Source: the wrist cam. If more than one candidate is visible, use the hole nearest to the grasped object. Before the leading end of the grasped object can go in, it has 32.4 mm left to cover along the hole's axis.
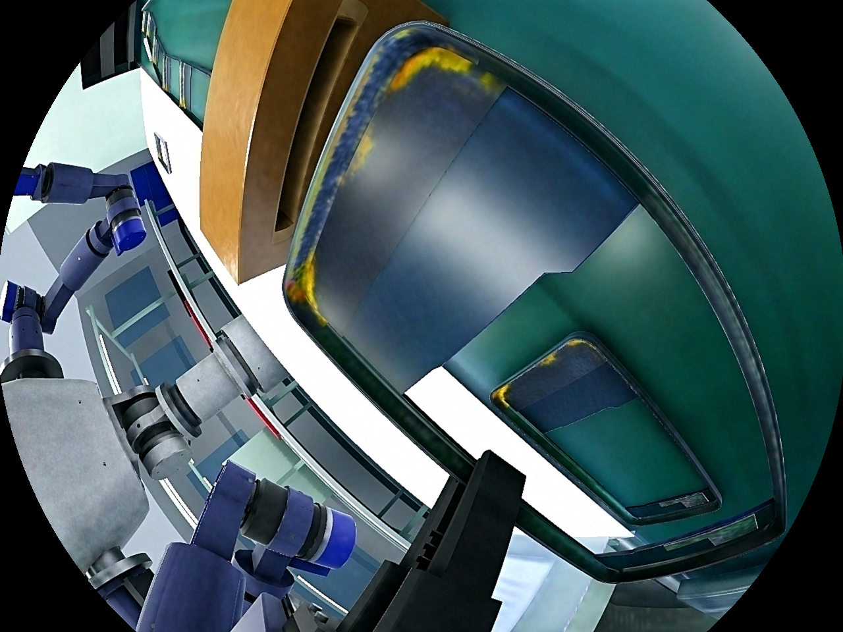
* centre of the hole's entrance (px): (306, 133)
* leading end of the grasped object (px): (320, 185)
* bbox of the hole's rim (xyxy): [274, 13, 361, 232]
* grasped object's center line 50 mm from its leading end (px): (498, 354)
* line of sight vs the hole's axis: 42°
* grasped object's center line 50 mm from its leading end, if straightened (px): (508, 347)
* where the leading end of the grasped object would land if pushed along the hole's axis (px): (256, 134)

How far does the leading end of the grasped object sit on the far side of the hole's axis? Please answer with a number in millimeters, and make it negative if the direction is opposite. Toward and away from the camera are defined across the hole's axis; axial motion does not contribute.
-15.9

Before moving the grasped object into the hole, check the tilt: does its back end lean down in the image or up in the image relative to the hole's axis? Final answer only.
down

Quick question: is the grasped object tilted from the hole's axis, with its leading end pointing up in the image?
yes

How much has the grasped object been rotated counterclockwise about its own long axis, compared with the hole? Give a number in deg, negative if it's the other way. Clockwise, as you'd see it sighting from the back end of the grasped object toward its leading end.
-1

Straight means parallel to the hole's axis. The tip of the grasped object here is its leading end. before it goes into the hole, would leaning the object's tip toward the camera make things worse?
yes

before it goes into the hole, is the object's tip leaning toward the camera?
yes
